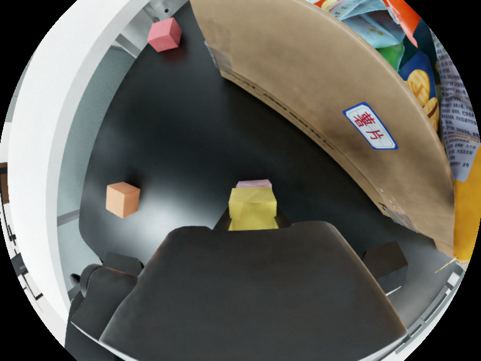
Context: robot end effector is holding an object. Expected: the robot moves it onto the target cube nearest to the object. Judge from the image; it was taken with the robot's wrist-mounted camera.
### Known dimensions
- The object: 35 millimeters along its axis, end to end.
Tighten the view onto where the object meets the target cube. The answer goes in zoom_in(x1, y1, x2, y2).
zoom_in(210, 140, 310, 240)
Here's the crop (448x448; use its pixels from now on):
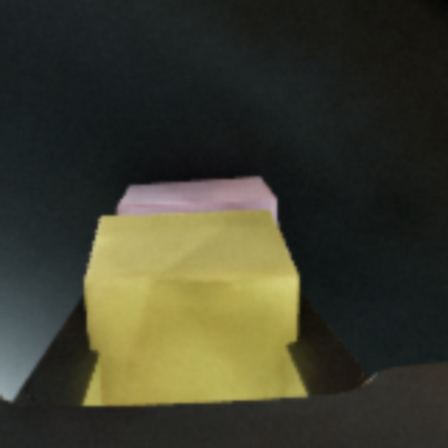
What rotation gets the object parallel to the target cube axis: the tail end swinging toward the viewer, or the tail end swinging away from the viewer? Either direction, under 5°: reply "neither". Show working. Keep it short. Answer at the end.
Leading end at x=188, y=288
30 mm back along its center line: x=192, y=358
If it were straight, that would be at x=188, y=335
The difference has a component of 23.5 px away from the viewer
At about 5.36 px/mm, that's 23.5 / 5.36 = 4.4 mm
Its tail end leans asin(4.4 / 30) = 8° that way, so its leading end points toward the viewer
=> toward
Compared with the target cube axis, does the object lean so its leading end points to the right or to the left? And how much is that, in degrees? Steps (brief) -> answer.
Leading end at x=188, y=288
30 mm back along its center line: x=192, y=358
If it were straight, that would be at x=188, y=335
The difference has a component of 3.0 px to the right
At about 5.75 px/mm, that's 3.0 / 5.75 = 0.5 mm
Its tail end leans asin(0.5 / 30) = 1° that way, so its leading end points to the left
=> left, 1°
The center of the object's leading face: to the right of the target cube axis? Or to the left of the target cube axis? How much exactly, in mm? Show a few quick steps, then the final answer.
Leading end at x=188, y=288, target cube at x=201, y=280
Gap along the axis ≈ 5.1 mm
Pushed straight on, it lands at x=188, y=282
Its miss has a component of 13.2 px to the left
Scale that way ≈ 4.58 px/mm
Offset = 13.2 / 4.58 = 2.9 mm
=> left, 2.9 mm
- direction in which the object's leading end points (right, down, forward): [0.04, -0.27, 0.96]
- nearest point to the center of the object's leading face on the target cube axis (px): x=202, y=286
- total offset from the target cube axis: 2.9 mm
